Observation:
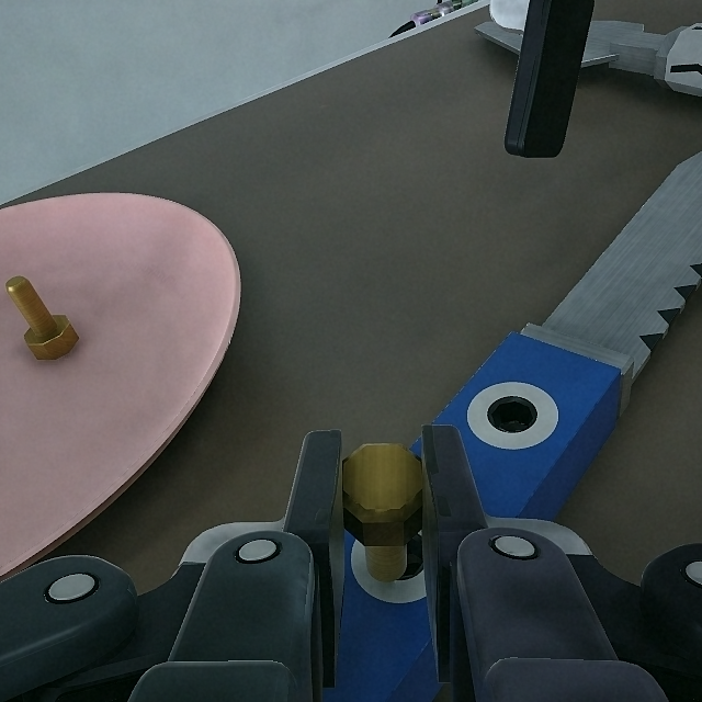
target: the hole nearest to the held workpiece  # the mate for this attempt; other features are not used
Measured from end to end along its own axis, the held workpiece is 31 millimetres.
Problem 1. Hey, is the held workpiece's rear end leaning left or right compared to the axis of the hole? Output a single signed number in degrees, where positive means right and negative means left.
7

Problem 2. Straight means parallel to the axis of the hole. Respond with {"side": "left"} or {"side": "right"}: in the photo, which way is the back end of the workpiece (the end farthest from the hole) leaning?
{"side": "right"}

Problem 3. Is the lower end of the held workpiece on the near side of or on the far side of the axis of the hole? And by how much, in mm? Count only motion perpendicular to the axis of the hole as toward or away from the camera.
3.7 mm to the near side

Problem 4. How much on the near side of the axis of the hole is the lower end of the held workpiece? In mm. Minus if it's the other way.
3.7

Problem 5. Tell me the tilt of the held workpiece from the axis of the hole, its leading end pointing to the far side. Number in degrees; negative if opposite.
2

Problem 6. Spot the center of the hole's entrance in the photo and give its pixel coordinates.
(400, 553)

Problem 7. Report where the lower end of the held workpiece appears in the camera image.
(386, 568)

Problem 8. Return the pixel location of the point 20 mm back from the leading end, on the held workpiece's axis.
(383, 511)

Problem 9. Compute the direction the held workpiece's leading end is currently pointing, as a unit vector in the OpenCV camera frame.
[0.06, 0.73, 0.69]

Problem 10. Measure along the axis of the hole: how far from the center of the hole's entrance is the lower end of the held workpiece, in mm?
2.6 mm

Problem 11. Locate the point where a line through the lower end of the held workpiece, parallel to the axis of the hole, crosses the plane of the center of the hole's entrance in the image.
(388, 574)

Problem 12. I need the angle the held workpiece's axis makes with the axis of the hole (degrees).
8
